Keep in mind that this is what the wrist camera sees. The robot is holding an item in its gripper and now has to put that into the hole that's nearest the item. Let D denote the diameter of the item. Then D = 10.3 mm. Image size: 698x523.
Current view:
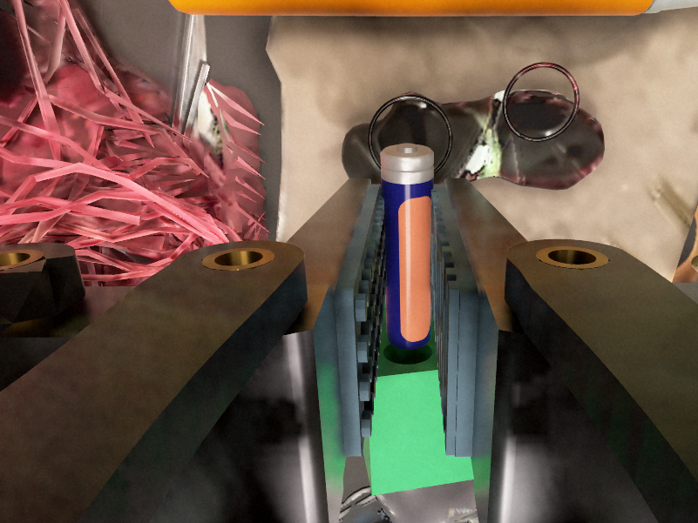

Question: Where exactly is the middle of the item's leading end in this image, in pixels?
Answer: (408, 337)

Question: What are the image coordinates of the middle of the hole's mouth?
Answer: (407, 352)

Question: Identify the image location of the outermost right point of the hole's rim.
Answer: (432, 351)

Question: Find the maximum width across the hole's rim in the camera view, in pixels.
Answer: 49 px

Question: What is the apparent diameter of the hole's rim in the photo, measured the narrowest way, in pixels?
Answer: 24 px

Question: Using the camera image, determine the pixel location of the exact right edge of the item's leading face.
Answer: (431, 337)

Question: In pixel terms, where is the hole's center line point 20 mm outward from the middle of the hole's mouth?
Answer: (406, 269)

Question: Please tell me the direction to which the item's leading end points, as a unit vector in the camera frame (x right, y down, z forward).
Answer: [0.00, 0.87, 0.50]

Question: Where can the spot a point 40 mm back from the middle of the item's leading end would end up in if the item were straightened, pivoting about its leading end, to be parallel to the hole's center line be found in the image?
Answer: (406, 162)

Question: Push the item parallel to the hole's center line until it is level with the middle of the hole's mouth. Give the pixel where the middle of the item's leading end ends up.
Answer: (409, 347)

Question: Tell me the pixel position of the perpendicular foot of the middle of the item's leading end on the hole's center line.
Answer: (407, 342)

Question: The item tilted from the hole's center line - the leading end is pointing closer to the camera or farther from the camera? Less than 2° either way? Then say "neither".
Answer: Farther

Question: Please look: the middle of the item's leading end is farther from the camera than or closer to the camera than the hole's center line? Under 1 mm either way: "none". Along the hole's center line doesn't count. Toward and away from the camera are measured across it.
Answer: Farther

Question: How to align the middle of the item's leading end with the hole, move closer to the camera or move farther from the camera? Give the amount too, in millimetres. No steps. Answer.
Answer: Closer, 2.3 mm
